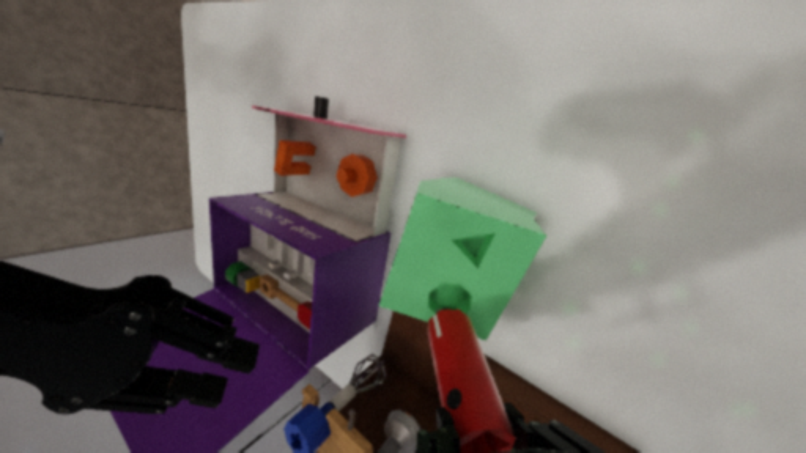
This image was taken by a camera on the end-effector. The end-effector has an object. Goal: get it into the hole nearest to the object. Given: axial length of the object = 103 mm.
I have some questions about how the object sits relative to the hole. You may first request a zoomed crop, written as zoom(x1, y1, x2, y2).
zoom(380, 203, 630, 453)
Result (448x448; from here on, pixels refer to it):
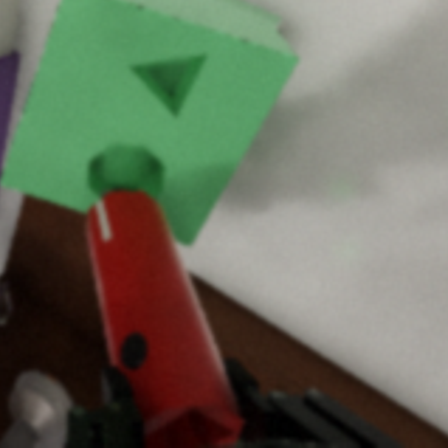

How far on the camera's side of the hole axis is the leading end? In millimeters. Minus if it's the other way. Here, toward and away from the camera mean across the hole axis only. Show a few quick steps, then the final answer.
Leading end at [116, 195], hole at [125, 176]
Gap along the axis ≈ 2.6 mm
Pushed straight in, it lands at [116, 191]
Its miss has a component of 15.1 px away from the camera
Scale that way ≈ 1.68 px/mm
Offset = 15.1 / 1.68 = 9.0 mm
Final answer: -9.0

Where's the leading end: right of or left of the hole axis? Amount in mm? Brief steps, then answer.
Leading end at [116, 195], hole at [125, 176]
Gap along the axis ≈ 2.6 mm
Pushed straight in, it lands at [116, 191]
Its miss has a component of 9.6 px left
Scale that way ≈ 2.09 px/mm
Offset = 9.6 / 2.09 = 4.6 mm
Final answer: left, 4.6 mm

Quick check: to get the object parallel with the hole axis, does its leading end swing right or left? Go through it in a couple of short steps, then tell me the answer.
Leading end at [116, 195]
50 mm back along its center line: [142, 285]
If it were straight, that would be at [119, 279]
The difference has a component of 23.3 px right
At about 2.57 px/mm, that's 23.3 / 2.57 = 9.1 mm
Its tail end leans asin(9.1 / 50) = 10° that way, so its leading end points left
Final answer: right

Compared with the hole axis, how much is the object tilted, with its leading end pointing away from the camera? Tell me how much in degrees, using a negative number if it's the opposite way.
-5

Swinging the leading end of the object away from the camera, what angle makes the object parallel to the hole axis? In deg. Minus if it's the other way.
5

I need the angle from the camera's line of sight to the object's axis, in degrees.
45°

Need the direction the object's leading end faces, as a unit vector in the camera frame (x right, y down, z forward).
[-0.07, -0.44, 0.89]

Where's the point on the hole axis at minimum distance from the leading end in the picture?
[125, 180]
